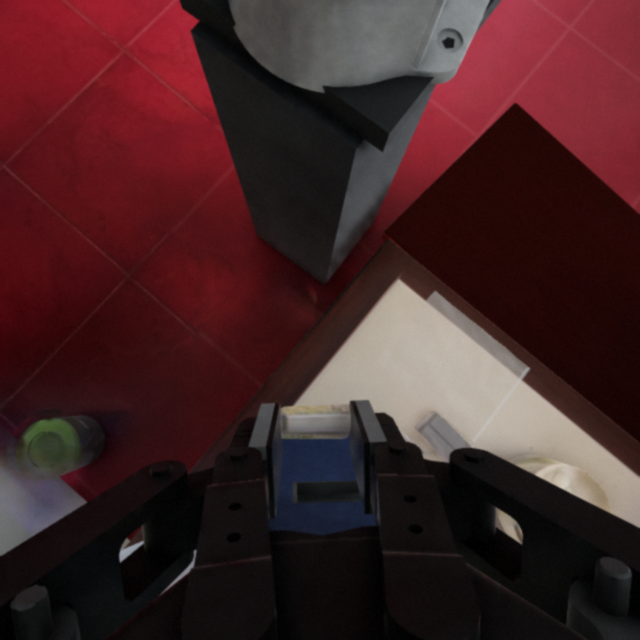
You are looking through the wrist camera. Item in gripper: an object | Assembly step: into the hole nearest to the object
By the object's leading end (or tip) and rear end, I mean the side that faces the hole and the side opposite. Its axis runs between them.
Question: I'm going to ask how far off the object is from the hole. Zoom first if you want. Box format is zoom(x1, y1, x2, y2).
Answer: zoom(200, 350, 420, 570)
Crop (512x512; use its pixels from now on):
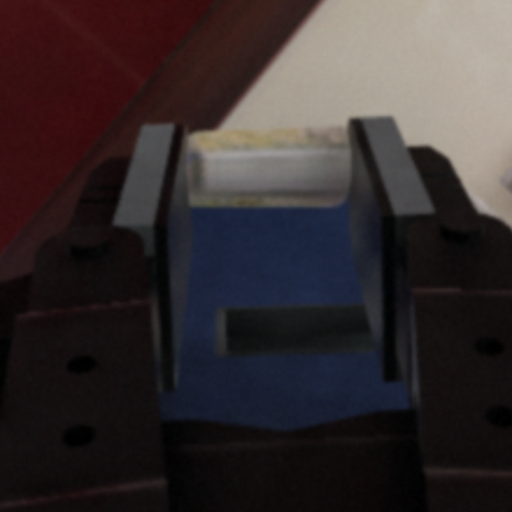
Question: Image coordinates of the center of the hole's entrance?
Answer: (311, 328)
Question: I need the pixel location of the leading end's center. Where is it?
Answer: (266, 198)
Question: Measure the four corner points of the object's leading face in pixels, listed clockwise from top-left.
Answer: (188, 189), (341, 183), (346, 208), (188, 214)
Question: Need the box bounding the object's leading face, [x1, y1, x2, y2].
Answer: [188, 183, 346, 214]
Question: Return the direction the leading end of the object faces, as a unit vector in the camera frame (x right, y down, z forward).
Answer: [0.00, 0.91, 0.41]
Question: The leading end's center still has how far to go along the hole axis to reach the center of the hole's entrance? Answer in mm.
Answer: 34.4 mm
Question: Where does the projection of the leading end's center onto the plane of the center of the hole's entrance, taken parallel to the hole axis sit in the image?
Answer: (266, 364)
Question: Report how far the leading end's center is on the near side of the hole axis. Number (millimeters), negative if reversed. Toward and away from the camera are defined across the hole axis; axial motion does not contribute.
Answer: 8.5
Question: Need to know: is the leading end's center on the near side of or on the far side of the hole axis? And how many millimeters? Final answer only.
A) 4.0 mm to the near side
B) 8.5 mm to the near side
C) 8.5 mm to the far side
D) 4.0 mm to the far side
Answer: B
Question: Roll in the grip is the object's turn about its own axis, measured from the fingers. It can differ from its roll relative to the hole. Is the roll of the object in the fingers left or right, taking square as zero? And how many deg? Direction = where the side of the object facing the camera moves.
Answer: 1.6° right
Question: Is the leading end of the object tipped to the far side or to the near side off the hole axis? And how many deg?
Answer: 2.2° to the far side
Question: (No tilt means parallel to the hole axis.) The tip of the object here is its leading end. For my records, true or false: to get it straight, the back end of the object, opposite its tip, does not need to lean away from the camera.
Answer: False
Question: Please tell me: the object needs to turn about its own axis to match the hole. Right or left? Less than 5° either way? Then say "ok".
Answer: ok
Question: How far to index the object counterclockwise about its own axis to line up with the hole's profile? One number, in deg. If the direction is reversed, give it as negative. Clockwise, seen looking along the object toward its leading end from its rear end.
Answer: -1.6
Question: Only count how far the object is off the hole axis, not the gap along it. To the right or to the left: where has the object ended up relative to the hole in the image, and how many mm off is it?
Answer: To the left, 7.8 mm
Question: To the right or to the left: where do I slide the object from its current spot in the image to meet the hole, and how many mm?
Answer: To the right, 7.8 mm
